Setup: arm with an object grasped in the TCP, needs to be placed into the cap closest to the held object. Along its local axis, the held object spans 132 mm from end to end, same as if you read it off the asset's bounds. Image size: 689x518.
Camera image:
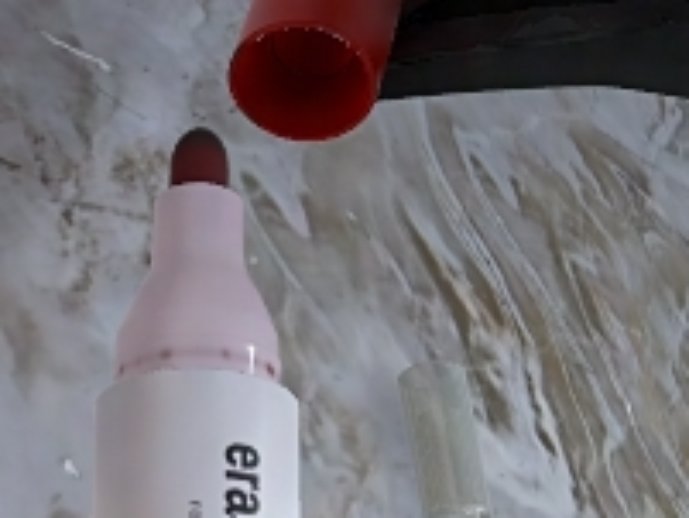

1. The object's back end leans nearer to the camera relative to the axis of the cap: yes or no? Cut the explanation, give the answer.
No
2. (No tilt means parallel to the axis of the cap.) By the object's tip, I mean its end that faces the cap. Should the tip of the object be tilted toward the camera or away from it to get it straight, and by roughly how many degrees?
Away from the camera, 22°
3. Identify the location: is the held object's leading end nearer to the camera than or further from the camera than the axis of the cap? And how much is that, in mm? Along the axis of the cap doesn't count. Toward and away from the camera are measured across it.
Nearer, 6.6 mm
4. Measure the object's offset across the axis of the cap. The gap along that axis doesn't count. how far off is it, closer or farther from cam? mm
closer, 6.6 mm
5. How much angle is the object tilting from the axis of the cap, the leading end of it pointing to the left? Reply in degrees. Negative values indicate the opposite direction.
14
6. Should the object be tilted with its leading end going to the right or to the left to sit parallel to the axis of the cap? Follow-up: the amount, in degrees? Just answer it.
Right, 14 degrees
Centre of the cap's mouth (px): [302, 83]
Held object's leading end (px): [200, 129]
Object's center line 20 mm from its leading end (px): [196, 331]
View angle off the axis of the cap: 28 degrees
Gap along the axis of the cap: 26.2 mm
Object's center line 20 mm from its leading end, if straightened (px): [148, 261]
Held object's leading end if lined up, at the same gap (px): [264, 210]
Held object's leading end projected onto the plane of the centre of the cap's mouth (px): [249, 12]
